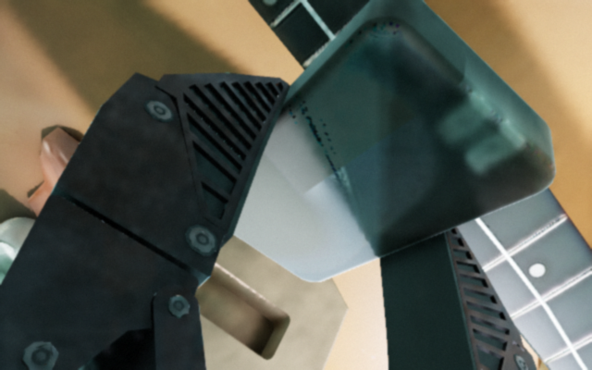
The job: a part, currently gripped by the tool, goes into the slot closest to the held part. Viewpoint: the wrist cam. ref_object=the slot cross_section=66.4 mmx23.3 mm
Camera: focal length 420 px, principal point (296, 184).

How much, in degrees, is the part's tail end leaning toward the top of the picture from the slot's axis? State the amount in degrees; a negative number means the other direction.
0
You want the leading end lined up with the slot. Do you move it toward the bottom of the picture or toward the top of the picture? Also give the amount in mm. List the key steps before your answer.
Leading end at (260, 231), slot at (223, 298)
Gap along the axis ≈ 35.9 mm
Pushed straight in, it lands at (231, 258)
Its miss has a component of 40.7 px toward the top of the picture
Scale that way ≈ 2.12 px/mm
Offset = 40.7 / 2.12 = 19.2 mm
=> Down, 19.2 mm
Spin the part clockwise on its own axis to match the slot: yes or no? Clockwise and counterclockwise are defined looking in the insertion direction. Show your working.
Across its leading end, its midline runs from (204, 193) to (311, 266)
Matched to the slot, that would run from (208, 188) to (308, 272)
So it's rolled about 7° anticlockwise
=> Yes
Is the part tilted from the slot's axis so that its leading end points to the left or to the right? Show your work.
Leading end at (260, 231)
50 mm back along its center line: (336, 180)
If it were straight, that would be at (319, 175)
The difference has a component of 18.3 px to the right
At about 2.81 px/mm, that's 18.3 / 2.81 = 6.5 mm
Its tail end leans asin(6.5 / 50) = 7° that way, so its leading end points to the left
=> Left
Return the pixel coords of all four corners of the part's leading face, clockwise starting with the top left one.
(213, 178), (317, 249), (305, 283), (193, 210)
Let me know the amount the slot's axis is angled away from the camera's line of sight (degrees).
21°
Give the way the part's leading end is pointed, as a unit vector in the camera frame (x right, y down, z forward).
[-0.55, 0.41, 0.73]
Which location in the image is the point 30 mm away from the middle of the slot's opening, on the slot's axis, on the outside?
(246, 280)
